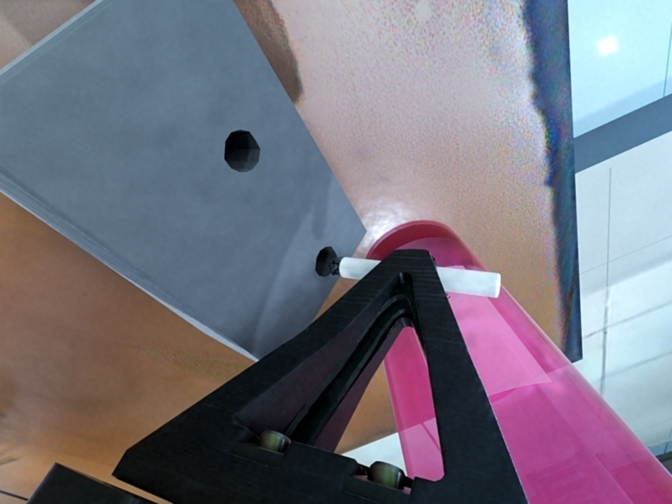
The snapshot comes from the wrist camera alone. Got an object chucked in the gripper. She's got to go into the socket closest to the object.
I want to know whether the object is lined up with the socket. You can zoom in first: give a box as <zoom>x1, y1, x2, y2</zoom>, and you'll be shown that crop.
<zoom>270, 200, 390, 320</zoom>
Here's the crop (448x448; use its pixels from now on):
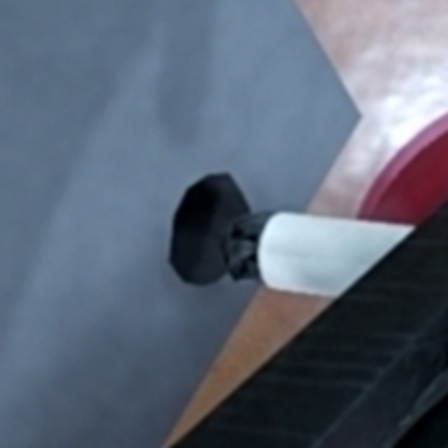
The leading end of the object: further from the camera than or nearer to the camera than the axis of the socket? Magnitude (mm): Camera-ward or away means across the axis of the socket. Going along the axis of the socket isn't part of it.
nearer, 5.1 mm
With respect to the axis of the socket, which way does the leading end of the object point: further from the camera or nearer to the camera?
nearer
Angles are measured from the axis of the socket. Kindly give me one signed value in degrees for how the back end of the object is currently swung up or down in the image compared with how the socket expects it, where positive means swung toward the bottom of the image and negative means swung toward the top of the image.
-7°
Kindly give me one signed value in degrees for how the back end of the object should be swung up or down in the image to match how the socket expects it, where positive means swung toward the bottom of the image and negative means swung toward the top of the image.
+7°
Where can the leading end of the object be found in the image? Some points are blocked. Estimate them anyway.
[221, 241]
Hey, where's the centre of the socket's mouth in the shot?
[210, 232]
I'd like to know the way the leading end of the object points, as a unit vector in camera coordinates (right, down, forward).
[-0.88, -0.09, 0.47]
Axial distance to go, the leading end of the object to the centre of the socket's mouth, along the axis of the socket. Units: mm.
5.8 mm
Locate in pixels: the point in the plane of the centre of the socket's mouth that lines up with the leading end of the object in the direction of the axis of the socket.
[174, 229]
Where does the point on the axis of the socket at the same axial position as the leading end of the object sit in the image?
[257, 244]
